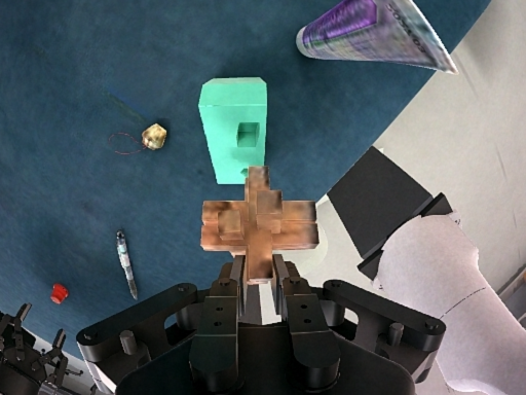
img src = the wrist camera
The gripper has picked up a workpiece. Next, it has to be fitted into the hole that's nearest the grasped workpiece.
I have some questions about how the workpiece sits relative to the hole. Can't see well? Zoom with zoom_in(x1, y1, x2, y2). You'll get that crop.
zoom_in(130, 90, 360, 320)
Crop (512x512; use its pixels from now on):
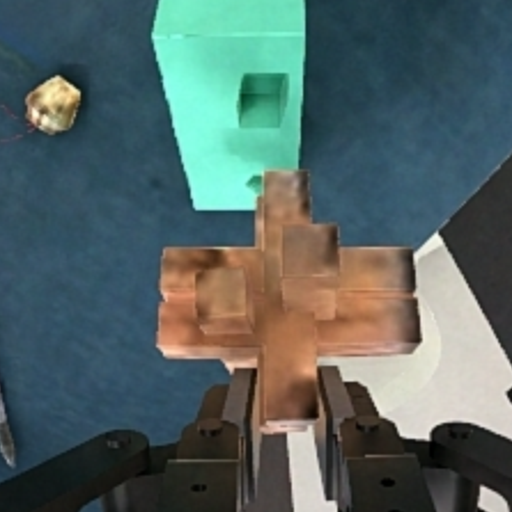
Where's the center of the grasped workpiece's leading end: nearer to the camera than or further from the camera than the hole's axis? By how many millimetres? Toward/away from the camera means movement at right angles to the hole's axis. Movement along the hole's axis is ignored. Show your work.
Leading end at (281, 192), hole at (262, 102)
Gap along the axis ≈ 29.0 mm
Pushed straight in, it lands at (280, 120)
Its miss has a component of 17.5 px further from the camera
Scale that way ≈ 1.84 px/mm
Offset = 17.5 / 1.84 = 9.5 mm
=> 9.5 mm further
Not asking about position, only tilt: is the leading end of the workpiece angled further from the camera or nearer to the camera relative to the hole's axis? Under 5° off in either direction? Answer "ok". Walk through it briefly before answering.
If it were straight, the workpiece would be seen about 59° from end-on
It's seen about 59° from end-on
Its tail end leans 59 - 59 = 0°
=> ok
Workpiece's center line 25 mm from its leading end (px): (282, 265)
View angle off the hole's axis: 50°
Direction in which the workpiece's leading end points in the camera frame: [-0.02, -0.90, 0.44]
